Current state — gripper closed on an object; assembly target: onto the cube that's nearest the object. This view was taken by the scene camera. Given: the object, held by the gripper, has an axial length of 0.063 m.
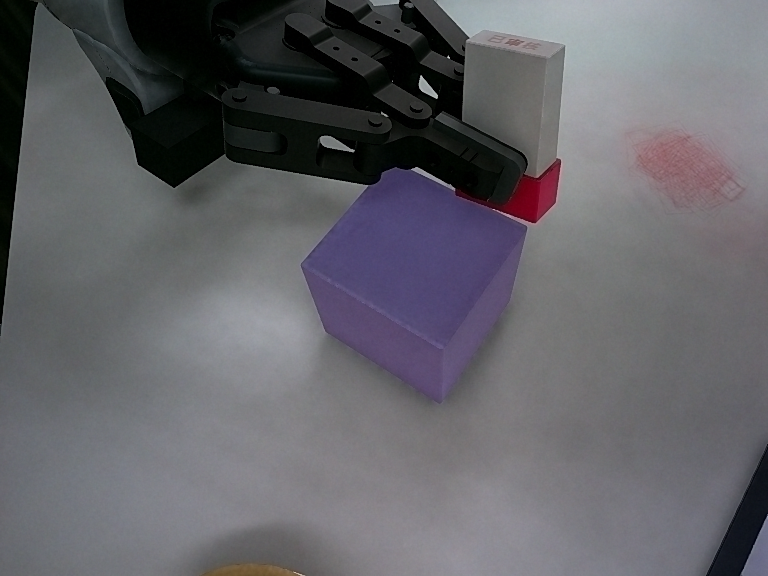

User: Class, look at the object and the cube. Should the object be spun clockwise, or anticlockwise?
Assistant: anticlockwise

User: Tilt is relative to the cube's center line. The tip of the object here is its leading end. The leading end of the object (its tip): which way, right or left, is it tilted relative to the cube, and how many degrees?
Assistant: Right, 3°

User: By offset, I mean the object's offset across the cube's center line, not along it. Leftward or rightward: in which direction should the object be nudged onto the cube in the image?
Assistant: Leftward

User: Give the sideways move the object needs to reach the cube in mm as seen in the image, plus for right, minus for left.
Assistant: -35.6 mm

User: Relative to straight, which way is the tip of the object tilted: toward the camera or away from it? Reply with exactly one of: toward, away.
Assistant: toward

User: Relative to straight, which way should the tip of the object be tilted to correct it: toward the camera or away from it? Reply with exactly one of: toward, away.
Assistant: away

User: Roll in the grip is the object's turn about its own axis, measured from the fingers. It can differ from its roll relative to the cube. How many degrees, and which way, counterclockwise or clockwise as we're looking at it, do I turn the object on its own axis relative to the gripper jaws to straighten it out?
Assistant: 6 degrees counterclockwise

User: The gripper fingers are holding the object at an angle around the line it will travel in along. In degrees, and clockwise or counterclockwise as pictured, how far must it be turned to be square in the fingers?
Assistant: 6 degrees, counterclockwise

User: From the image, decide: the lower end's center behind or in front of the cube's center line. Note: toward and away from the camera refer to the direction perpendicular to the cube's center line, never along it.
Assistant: behind

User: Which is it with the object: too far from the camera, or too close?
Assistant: Too far from the camera, 19.1 mm.

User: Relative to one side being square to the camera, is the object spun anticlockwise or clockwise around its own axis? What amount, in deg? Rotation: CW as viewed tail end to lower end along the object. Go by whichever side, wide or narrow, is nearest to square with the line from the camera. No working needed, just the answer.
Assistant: 29° clockwise

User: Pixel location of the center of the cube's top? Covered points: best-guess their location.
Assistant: [414, 245]

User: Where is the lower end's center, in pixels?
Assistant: [504, 198]

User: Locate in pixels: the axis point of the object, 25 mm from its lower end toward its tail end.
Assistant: [507, 143]

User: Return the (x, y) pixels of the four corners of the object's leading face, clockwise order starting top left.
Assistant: [454, 195], [477, 175], [556, 202], [535, 224]

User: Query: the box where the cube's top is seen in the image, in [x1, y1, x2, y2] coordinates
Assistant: [298, 158, 529, 350]

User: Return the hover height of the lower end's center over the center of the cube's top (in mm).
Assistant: 9.3

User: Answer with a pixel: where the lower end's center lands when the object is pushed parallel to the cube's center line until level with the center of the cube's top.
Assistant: [502, 212]

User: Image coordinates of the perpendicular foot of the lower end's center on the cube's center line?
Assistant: [413, 232]
